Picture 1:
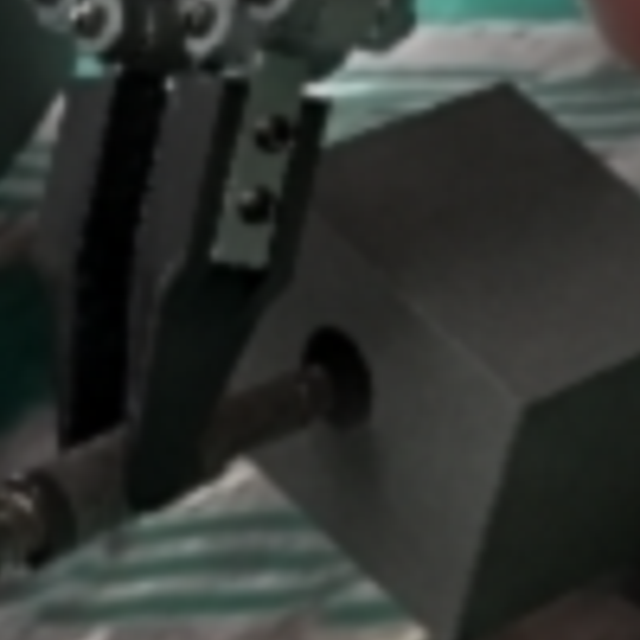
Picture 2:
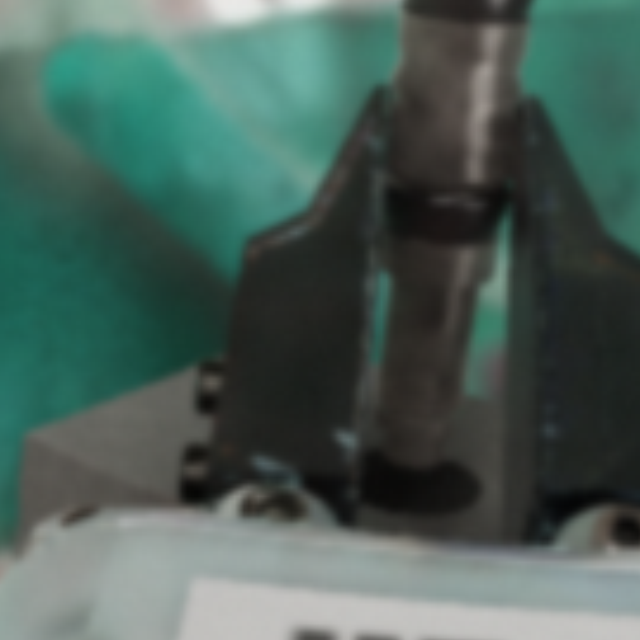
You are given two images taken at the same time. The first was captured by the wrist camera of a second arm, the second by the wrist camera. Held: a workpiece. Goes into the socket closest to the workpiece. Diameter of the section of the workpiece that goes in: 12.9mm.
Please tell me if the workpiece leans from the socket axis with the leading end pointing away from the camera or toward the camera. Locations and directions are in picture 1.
Away

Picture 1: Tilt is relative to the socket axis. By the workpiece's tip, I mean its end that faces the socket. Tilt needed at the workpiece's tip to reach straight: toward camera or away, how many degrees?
Toward, 1.6°

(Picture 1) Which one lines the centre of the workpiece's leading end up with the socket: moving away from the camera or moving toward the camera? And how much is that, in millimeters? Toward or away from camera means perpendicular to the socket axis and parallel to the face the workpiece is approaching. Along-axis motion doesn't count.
0.4 mm toward

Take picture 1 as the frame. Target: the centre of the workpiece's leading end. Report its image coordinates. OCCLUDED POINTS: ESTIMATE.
[319, 388]

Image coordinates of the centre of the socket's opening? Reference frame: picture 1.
[337, 380]

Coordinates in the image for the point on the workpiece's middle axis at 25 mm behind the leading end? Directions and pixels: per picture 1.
[191, 445]

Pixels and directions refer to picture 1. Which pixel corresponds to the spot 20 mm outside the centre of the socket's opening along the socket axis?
[235, 427]

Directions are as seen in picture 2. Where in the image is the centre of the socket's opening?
[406, 480]

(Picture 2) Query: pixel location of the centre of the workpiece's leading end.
[413, 454]

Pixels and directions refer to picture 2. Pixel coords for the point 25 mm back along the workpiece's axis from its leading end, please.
[438, 249]

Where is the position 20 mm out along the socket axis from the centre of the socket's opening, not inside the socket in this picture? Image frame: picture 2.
[429, 318]

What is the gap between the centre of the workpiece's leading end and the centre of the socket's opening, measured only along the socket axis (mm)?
3.3

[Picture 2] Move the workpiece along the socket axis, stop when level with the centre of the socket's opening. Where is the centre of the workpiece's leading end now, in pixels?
[409, 480]

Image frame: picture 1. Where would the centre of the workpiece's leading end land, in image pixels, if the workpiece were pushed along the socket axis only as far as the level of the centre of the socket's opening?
[336, 381]

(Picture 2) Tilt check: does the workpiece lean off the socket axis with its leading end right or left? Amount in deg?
1.1° right
